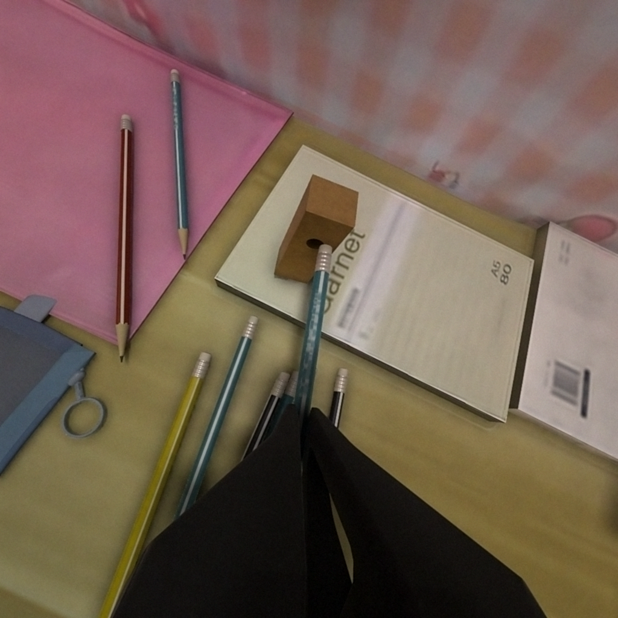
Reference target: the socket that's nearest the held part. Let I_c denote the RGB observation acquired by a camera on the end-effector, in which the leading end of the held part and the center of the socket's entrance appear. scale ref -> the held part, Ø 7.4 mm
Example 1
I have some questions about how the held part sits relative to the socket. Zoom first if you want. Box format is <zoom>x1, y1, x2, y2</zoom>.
<zoom>280, 220, 380, 320</zoom>
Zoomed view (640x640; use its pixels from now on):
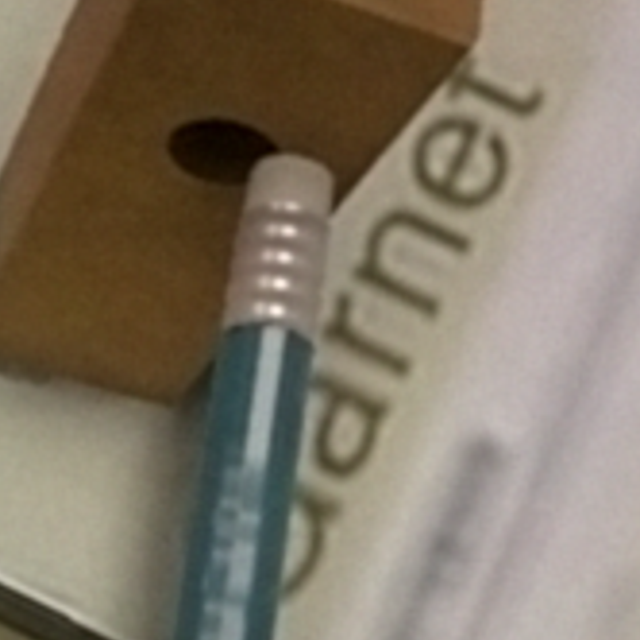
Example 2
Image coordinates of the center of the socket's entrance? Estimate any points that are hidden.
(223, 152)
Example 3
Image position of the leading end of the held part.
(293, 173)
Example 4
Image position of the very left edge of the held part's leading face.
(251, 166)
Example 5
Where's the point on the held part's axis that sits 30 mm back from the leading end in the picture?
(239, 528)
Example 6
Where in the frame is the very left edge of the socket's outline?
(166, 143)
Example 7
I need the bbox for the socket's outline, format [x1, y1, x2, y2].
[166, 118, 280, 185]
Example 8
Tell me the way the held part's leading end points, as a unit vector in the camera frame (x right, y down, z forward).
[0.15, -0.93, 0.34]
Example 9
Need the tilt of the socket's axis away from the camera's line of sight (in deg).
57 deg
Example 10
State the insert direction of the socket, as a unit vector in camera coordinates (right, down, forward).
[0.15, -0.93, 0.34]
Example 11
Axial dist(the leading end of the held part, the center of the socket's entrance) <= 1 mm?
yes
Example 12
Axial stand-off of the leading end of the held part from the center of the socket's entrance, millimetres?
0.5 mm
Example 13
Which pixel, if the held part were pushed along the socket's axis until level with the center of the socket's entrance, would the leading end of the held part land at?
(293, 167)
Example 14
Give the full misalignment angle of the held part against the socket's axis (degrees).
0 deg
